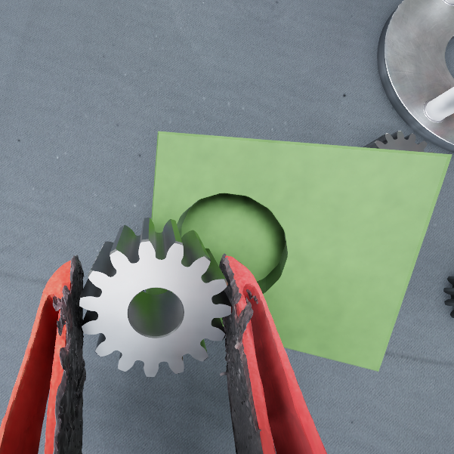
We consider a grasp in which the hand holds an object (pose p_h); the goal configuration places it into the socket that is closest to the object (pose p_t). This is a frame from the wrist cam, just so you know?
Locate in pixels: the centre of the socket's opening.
[226, 249]
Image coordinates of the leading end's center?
[155, 275]
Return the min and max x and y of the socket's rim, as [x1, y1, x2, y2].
[172, 193, 287, 301]
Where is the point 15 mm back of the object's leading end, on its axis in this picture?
[155, 295]
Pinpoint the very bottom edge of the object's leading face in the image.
[155, 327]
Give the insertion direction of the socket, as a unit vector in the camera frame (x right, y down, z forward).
[0.30, -0.24, 0.92]
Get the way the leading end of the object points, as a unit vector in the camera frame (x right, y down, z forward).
[-0.04, -0.26, 0.96]
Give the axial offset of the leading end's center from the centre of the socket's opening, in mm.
18.6 mm
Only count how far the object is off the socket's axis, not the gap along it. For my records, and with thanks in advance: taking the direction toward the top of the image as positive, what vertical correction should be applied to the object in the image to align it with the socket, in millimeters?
+5.7 mm
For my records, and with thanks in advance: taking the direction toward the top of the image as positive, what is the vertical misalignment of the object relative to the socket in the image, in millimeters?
-5.7 mm
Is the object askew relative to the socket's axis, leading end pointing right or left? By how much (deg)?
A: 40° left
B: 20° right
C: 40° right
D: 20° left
D
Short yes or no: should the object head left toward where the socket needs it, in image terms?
No
